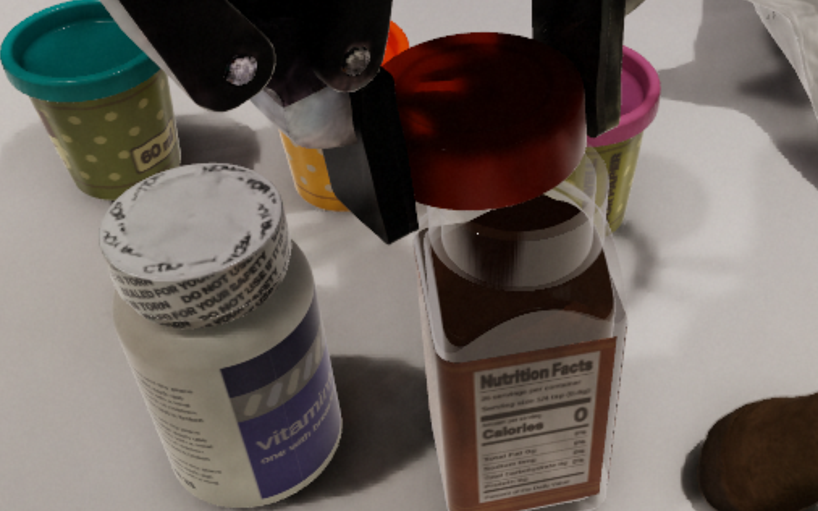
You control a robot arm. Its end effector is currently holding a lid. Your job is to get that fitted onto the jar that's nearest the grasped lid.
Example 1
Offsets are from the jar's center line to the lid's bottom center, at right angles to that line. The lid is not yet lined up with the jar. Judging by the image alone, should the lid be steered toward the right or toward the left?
Toward the right
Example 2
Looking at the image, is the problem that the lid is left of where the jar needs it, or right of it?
It's left of it.
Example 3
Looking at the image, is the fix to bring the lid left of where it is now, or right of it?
The fix is to bring it right.
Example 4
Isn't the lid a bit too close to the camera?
No
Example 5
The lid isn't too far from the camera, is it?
Yes, it is.
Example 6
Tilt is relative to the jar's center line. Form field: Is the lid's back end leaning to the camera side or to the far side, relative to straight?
The back end leans 3° to the far side.
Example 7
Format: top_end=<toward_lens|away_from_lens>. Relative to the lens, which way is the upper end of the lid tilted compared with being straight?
top_end=away_from_lens
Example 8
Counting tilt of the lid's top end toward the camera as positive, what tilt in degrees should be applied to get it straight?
3°
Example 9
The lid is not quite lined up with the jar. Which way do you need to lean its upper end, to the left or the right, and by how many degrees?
To the right, 4°
